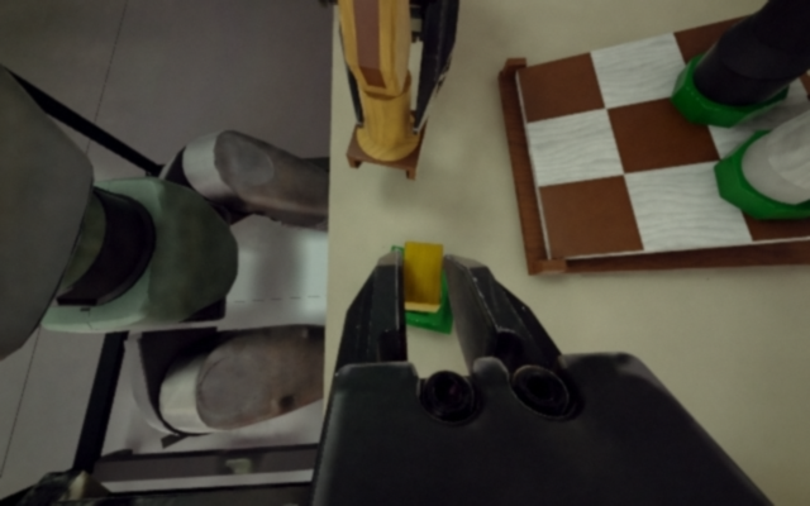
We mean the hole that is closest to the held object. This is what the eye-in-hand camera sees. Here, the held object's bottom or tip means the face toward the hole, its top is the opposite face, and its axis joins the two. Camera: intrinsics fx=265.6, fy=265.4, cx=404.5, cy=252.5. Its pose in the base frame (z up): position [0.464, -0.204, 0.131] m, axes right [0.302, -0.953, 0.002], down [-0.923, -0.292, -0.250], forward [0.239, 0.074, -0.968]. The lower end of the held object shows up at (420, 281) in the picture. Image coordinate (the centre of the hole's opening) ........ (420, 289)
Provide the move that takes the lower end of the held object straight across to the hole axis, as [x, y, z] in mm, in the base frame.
[0.7, -1.5, 0.0]
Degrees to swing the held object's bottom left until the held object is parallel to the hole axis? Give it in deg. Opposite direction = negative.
1
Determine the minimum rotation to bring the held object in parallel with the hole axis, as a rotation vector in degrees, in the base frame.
[3, -7, 0]
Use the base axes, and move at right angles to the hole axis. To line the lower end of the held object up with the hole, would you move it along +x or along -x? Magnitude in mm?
0.7 mm +x
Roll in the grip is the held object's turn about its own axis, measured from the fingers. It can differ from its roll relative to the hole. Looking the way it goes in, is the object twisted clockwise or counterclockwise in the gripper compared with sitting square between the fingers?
It's twisted clockwise in the gripper.
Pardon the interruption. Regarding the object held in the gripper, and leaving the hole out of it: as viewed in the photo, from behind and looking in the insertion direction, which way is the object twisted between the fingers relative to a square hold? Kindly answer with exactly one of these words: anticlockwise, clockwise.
clockwise
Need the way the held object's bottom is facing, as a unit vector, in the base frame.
[-0.12, -0.05, -0.99]
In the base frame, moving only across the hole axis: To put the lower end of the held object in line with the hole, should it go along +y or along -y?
-y
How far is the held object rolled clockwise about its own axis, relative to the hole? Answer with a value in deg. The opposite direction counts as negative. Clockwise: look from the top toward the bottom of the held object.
-7
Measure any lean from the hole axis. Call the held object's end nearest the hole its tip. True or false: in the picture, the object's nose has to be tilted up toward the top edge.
True
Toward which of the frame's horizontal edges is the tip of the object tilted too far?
Toward the bottom edge
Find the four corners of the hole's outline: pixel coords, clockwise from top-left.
(410, 262), (440, 269), (430, 317), (399, 310)
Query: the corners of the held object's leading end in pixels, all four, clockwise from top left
(405, 252), (439, 255), (437, 312), (399, 308)
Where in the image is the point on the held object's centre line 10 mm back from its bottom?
(421, 274)
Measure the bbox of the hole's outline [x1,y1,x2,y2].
[399, 262, 440, 317]
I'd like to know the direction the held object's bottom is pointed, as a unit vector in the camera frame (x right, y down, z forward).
[0.01, 0.37, 0.93]
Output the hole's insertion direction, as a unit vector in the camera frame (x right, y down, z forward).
[0.00, 0.25, 0.97]
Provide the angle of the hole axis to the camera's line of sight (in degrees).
7
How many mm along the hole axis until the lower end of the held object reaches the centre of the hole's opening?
Can't tell exactly when looking along the axis: probably 30 to 46 mm. A side view would settle it.
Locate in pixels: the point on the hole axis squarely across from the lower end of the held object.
(424, 280)
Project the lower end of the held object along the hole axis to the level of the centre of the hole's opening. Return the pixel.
(417, 289)
